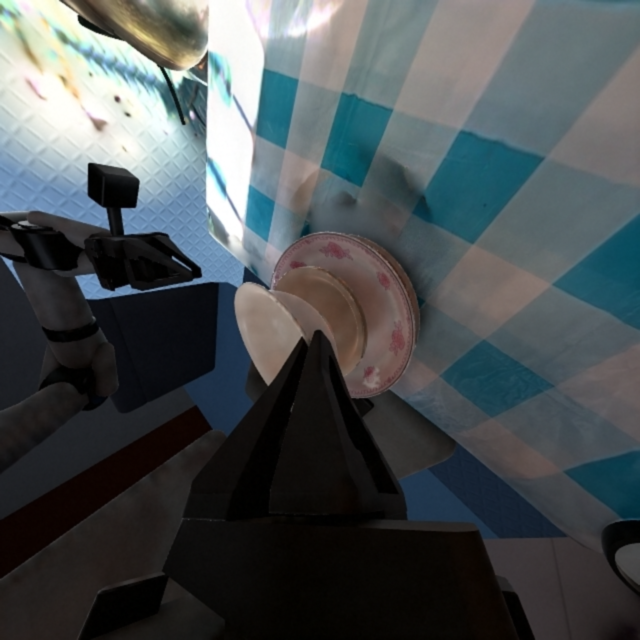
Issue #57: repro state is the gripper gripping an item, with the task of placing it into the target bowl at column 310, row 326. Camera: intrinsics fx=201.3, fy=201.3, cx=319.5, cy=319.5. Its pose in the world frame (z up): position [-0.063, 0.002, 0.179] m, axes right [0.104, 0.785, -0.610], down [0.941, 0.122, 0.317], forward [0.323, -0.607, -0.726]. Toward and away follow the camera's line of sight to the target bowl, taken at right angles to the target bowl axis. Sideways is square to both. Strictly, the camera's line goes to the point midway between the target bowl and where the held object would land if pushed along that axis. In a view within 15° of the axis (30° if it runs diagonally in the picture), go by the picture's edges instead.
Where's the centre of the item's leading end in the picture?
(315, 332)

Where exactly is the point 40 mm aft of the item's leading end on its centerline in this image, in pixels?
(277, 355)

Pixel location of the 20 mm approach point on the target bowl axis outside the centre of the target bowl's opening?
(296, 333)

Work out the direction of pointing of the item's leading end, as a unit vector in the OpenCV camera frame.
[0.71, -0.40, 0.58]

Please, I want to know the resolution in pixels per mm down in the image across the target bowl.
1.0

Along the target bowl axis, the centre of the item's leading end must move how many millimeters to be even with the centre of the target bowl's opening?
14.1 mm

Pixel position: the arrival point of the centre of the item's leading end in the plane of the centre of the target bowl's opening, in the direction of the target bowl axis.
(324, 326)

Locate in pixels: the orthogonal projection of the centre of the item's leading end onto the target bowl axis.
(300, 331)

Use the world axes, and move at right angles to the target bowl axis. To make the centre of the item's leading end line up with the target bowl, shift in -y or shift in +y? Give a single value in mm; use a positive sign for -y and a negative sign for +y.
17.5

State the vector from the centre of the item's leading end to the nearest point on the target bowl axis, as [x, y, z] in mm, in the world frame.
[2.1, -17.5, 0.0]

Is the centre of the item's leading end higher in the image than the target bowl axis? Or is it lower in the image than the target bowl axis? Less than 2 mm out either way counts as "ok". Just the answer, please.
lower

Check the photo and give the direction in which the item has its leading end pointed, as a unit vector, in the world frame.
[-0.11, 0.16, -0.98]

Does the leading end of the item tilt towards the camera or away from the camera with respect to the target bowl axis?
towards

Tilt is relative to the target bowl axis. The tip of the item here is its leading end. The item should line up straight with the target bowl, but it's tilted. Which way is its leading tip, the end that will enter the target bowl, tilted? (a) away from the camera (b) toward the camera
b

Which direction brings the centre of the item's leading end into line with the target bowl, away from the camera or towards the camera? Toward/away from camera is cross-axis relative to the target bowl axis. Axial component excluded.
away
